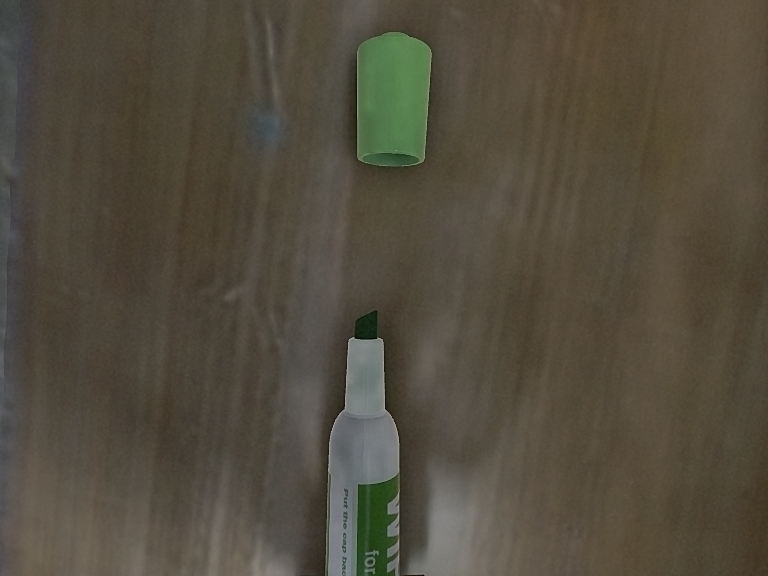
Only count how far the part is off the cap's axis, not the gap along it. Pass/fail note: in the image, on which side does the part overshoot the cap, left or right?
Left

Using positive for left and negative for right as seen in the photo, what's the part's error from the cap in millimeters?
+3.7 mm

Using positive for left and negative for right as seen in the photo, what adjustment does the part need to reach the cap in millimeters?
-3.7 mm

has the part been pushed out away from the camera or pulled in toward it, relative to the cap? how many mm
pulled in toward the camera, 4.6 mm

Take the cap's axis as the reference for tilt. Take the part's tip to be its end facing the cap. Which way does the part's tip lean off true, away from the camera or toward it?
Away

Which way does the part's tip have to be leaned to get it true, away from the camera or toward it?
Toward
